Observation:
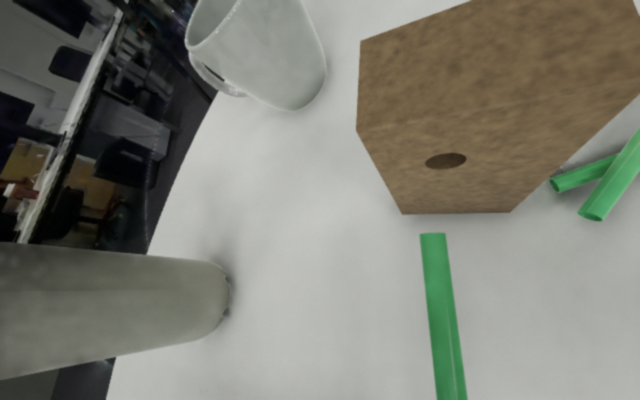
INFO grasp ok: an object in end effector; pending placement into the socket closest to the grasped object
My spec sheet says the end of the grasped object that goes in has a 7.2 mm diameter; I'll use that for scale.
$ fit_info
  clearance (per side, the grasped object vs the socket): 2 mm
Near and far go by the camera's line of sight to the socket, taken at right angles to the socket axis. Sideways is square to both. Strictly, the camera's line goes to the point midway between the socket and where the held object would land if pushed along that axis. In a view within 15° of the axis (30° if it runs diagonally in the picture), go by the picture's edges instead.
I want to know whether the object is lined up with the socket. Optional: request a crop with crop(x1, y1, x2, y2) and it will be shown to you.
crop(350, 90, 600, 340)
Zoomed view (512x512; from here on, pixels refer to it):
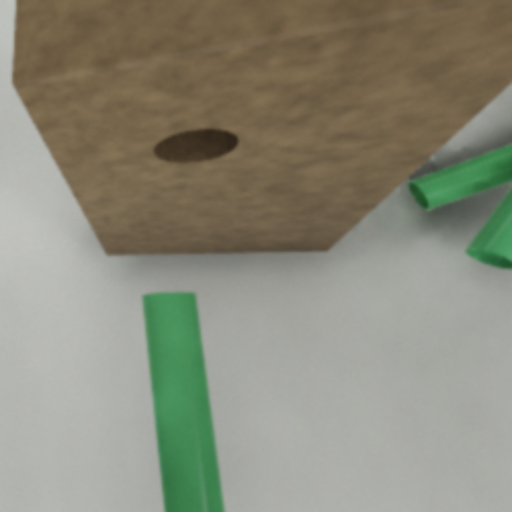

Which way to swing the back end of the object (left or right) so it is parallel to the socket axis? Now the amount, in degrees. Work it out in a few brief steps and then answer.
Leading end at (168, 294)
20 mm back along its center line: (186, 442)
If it were straight, that would be at (175, 442)
The difference has a component of 10.3 px right
At about 8.38 px/mm, that's 10.3 / 8.38 = 1.2 mm
Its back end leans asin(1.2 / 20) = 3° that way, so its leading end points left
Final answer: Left, 3°

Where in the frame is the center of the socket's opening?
(194, 147)

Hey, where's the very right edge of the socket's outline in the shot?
(238, 142)

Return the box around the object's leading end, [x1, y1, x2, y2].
[141, 291, 195, 297]

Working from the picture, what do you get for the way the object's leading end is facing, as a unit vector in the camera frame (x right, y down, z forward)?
[0.00, -0.97, 0.25]

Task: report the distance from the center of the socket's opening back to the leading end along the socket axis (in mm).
22.1 mm

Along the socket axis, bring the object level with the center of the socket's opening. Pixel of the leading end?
(161, 157)
